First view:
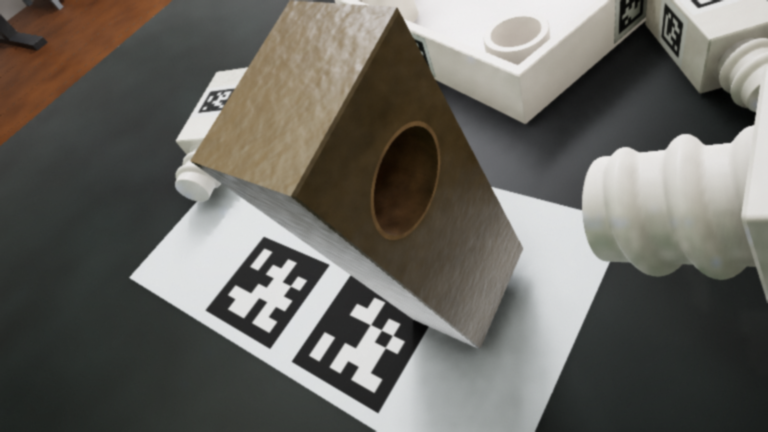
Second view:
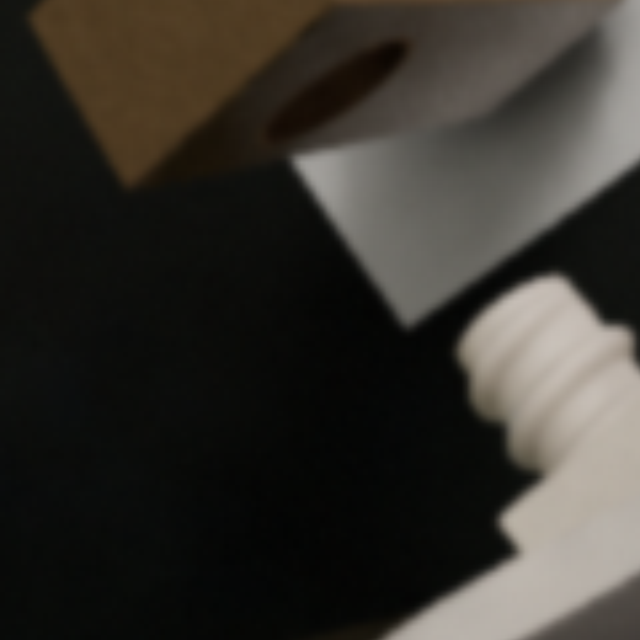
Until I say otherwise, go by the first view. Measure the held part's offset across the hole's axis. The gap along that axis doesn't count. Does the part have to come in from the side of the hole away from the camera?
No
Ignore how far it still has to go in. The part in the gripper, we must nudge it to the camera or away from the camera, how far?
Away from the camera, 1.7 mm.
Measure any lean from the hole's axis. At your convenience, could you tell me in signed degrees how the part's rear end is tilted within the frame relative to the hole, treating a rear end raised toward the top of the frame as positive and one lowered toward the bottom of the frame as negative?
+16°
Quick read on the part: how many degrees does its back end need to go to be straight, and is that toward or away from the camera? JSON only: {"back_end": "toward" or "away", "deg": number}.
{"back_end": "away", "deg": 13}
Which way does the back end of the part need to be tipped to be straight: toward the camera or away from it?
The back end needs to be tipped away from the camera.
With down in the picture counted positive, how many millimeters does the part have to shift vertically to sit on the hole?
5.0 mm
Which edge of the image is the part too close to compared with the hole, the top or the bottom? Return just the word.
top
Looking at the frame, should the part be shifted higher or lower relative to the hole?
Lower
